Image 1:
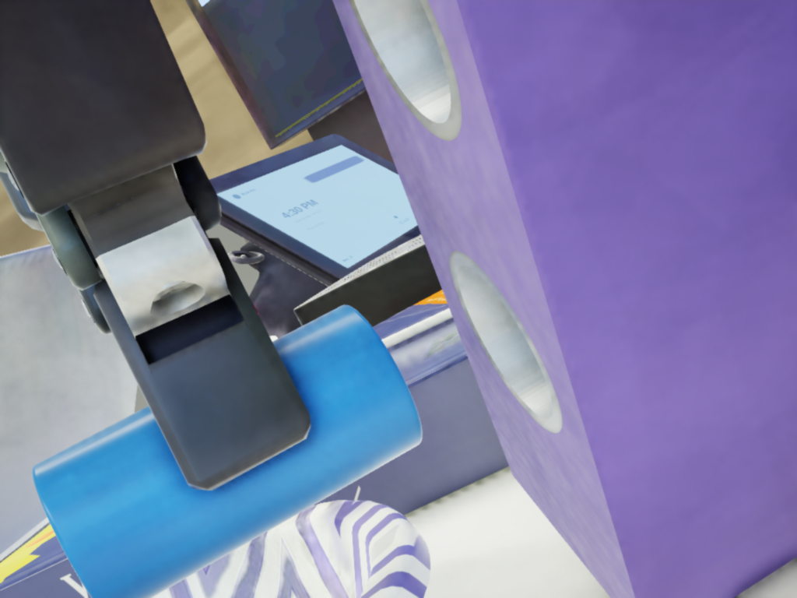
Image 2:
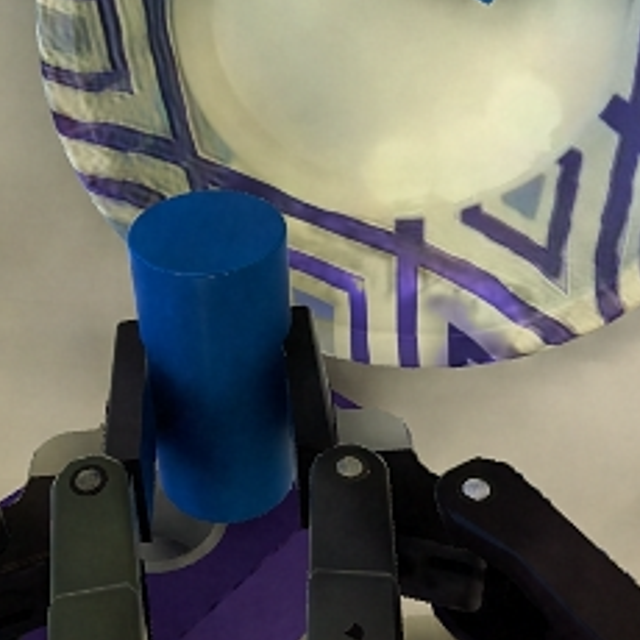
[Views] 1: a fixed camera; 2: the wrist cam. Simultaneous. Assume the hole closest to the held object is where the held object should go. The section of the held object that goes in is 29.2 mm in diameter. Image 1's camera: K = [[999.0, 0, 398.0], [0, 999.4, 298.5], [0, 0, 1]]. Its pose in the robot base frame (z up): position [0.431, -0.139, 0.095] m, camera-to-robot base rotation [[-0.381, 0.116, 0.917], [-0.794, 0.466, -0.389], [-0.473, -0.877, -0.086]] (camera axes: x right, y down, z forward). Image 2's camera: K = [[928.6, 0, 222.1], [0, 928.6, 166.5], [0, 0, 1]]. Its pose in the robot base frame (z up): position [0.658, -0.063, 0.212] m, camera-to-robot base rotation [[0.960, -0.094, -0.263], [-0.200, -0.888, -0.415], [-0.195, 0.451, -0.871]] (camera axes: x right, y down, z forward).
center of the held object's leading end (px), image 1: [382, 373]
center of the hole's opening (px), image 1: [503, 342]
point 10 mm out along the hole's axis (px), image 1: [452, 371]
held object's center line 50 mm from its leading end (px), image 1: [130, 512]
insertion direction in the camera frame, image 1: [0.86, -0.48, 0.15]
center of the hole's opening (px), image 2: [152, 506]
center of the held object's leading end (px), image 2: [228, 469]
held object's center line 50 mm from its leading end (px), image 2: [209, 274]
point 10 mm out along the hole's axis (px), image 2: [152, 474]
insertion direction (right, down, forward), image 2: [-0.04, 0.88, 0.47]
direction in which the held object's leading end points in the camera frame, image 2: [0.07, 0.88, 0.47]
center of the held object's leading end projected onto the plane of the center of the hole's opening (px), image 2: [224, 531]
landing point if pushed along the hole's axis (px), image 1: [470, 323]

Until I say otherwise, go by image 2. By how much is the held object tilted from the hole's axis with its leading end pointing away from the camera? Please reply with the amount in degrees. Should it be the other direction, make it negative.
0

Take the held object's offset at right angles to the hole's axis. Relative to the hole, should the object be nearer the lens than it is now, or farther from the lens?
Farther

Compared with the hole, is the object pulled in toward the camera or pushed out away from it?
Pulled in

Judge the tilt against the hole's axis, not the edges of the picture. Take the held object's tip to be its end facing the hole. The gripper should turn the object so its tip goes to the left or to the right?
So the tip goes to the left.

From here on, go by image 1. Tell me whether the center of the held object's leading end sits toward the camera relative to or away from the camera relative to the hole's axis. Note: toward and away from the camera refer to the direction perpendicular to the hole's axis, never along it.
away

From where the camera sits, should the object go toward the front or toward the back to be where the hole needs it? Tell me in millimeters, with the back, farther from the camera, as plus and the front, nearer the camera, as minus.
-16.5 mm
